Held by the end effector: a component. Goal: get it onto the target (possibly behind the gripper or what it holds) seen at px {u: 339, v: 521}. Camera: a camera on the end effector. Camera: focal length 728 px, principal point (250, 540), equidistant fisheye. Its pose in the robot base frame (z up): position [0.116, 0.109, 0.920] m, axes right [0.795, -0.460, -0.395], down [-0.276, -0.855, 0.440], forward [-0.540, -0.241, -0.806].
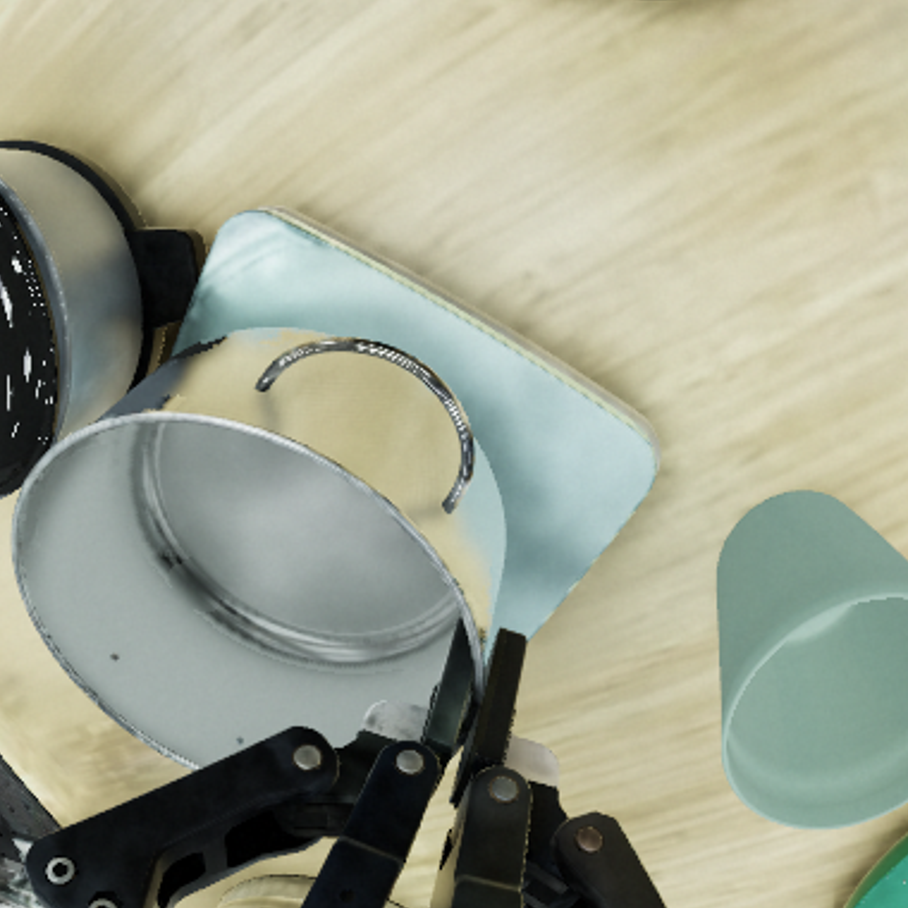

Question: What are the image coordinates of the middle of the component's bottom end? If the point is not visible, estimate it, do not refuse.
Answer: (307, 508)

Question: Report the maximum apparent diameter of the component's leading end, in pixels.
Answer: 362 px

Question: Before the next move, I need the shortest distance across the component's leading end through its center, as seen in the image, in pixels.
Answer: 283 px

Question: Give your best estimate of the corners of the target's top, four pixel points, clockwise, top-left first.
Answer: (230, 194), (678, 457), (413, 770), (94, 567)

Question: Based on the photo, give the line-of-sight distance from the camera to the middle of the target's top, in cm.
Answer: 23.0 cm

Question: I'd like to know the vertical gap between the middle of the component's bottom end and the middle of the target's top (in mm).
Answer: 21 mm

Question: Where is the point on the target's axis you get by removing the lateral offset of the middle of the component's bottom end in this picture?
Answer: (318, 551)

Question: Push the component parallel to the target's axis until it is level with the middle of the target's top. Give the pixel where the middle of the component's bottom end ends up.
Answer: (330, 480)

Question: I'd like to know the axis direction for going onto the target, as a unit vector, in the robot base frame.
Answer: [0.00, 0.00, -1.00]

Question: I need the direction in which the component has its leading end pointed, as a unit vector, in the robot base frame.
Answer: [0.09, 0.15, -0.98]

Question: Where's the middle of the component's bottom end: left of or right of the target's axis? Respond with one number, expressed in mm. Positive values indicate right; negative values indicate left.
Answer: -4

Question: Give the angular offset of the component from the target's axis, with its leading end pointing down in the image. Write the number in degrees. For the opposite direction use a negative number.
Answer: -10

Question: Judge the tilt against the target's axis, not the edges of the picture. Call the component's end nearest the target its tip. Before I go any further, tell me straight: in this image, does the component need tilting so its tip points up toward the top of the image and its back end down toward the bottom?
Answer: No

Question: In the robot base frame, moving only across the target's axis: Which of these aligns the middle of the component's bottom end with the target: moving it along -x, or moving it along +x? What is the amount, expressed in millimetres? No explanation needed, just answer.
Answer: -x, 3 mm

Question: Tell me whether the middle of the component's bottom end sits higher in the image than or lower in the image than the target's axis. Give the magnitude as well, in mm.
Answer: higher, 13 mm

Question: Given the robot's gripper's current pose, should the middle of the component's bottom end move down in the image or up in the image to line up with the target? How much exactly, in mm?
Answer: down, 13 mm
